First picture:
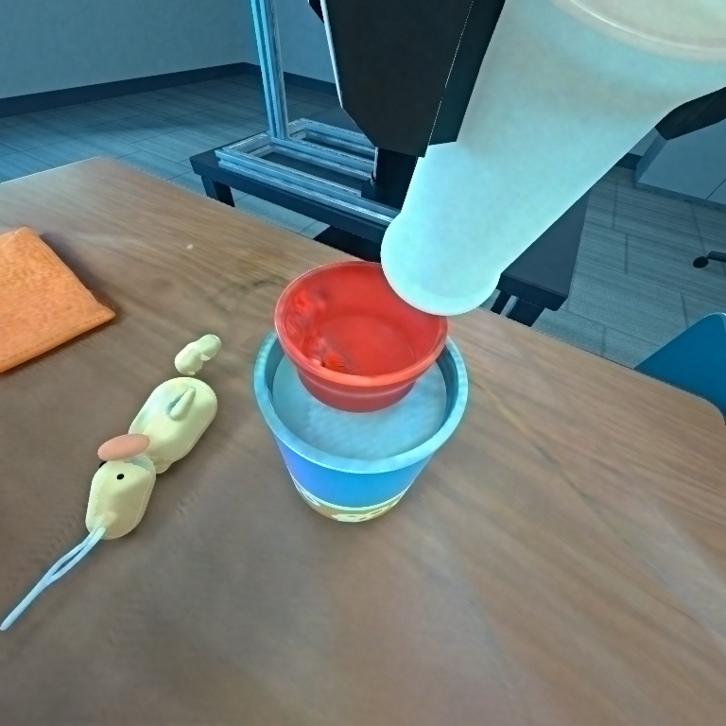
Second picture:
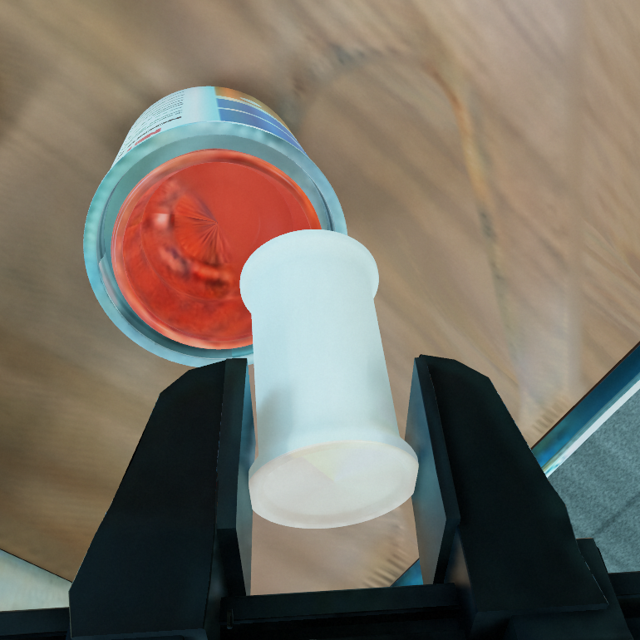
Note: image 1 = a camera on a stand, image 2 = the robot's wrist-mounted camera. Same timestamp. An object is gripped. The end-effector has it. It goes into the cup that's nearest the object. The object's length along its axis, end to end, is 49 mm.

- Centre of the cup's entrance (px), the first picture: [362, 310]
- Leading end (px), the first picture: [439, 260]
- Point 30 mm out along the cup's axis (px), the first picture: [373, 195]
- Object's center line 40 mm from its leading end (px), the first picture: [565, 59]
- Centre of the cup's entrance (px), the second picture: [221, 257]
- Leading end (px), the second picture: [309, 279]
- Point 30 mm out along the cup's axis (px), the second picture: [226, 310]
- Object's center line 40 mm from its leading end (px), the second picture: [329, 442]
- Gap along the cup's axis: 14.9 mm
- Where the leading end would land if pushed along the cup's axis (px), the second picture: [300, 256]
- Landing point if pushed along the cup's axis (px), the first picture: [425, 306]
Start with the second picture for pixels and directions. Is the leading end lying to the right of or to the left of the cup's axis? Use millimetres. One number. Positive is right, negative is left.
17.5
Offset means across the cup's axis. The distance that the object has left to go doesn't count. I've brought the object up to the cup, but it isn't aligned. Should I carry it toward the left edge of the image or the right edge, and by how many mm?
The left edge, 17.5 mm
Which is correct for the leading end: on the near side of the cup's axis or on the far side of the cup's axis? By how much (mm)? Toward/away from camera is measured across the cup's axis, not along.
Far side, 4.3 mm
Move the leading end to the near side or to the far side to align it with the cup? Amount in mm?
Near side, 4.3 mm
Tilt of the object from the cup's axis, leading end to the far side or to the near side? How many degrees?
Near side, 23 degrees
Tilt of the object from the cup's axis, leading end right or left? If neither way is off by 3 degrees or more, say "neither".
Right
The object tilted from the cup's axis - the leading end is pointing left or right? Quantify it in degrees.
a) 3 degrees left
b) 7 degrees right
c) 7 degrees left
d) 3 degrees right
b
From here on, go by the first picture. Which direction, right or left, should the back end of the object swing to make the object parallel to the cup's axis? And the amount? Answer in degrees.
Left, 7 degrees
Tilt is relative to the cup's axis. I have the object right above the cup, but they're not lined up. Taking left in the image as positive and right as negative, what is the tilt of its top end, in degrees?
-7°
